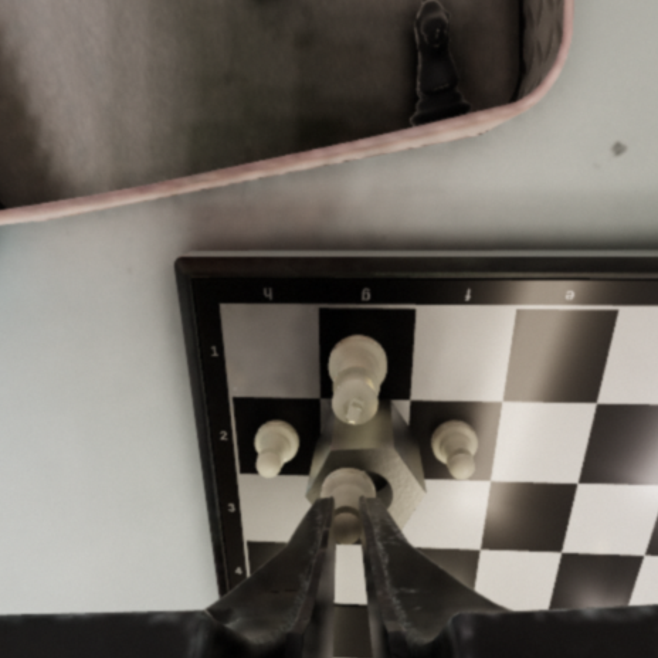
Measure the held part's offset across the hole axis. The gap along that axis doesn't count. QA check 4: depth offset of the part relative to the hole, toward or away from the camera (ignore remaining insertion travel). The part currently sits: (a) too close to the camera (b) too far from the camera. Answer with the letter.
a

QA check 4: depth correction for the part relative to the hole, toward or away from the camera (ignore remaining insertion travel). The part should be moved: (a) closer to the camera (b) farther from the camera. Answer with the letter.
b

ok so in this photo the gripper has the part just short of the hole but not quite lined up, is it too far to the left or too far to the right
too far to the left

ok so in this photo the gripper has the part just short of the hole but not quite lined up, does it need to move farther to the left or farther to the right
farther to the right
